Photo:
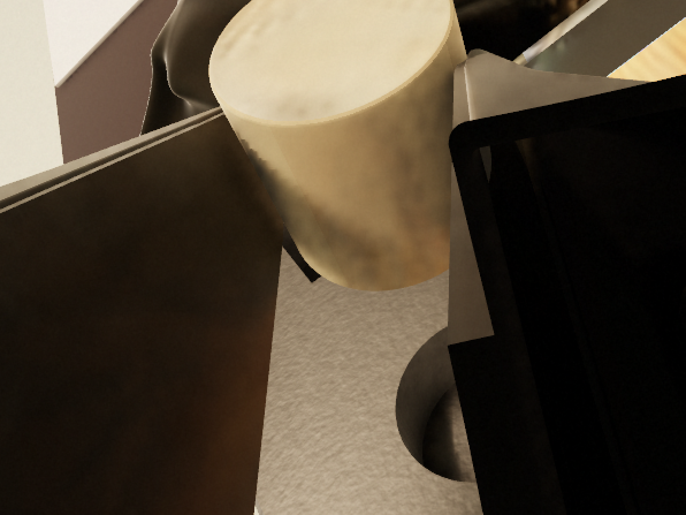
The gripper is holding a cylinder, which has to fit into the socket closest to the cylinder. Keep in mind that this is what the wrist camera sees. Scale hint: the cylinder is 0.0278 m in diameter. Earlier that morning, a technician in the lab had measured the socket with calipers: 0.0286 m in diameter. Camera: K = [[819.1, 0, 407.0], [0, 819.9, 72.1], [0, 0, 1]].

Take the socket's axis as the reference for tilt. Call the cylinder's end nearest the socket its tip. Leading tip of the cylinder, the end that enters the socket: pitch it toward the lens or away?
Toward the lens
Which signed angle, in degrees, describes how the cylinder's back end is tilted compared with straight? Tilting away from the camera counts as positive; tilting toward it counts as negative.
-7°
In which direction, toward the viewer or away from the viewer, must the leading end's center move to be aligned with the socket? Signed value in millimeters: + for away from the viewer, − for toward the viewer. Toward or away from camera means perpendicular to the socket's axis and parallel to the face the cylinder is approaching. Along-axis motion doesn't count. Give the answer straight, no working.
-2.8
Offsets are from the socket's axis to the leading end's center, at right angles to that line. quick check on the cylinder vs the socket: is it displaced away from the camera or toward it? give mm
away from the camera, 2.8 mm
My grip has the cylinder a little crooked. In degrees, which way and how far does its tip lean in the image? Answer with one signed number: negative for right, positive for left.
3°
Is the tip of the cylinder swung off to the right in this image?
No.
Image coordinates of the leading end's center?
(394, 201)
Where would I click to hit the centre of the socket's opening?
(481, 390)
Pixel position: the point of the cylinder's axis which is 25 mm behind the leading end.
(340, 61)
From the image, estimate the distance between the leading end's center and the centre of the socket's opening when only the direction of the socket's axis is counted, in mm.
39.8 mm
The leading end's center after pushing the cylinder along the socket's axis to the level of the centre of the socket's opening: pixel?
(478, 374)
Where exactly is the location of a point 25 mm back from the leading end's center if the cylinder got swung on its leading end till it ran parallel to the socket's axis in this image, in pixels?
(322, 52)
